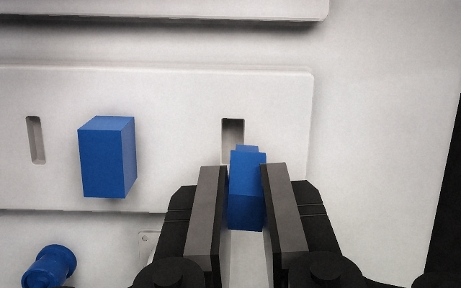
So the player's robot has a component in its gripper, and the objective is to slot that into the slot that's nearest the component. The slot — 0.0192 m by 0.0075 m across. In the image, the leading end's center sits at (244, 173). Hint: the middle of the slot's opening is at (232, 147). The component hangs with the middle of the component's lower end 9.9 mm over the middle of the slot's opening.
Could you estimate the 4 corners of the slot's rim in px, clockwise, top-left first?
(220, 118), (244, 119), (243, 174), (221, 174)
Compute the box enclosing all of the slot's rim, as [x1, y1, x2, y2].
[220, 118, 244, 174]
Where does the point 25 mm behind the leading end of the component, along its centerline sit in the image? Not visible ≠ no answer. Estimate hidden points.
(245, 212)
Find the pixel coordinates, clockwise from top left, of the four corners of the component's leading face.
(236, 144), (258, 146), (252, 201), (231, 199)
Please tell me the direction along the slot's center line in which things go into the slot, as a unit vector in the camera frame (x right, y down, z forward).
[0.01, -0.32, 0.95]
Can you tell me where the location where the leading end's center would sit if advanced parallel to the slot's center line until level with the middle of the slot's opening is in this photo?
(243, 161)
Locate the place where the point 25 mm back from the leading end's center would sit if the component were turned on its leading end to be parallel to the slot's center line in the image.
(246, 212)
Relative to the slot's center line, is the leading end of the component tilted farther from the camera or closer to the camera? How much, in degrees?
0 degrees
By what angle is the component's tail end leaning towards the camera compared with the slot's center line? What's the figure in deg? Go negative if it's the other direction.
0
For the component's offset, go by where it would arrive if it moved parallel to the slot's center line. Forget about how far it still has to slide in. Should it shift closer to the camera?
Yes
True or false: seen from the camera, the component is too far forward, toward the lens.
False
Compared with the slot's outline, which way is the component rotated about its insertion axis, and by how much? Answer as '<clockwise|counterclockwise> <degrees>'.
clockwise 4
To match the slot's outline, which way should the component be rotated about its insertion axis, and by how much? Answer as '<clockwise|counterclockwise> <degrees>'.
counterclockwise 4
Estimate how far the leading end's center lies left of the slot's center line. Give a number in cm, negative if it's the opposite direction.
-0.36
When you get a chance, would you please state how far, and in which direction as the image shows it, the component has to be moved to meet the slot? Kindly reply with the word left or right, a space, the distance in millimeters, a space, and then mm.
left 3.6 mm
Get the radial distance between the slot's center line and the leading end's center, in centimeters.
0.63 cm
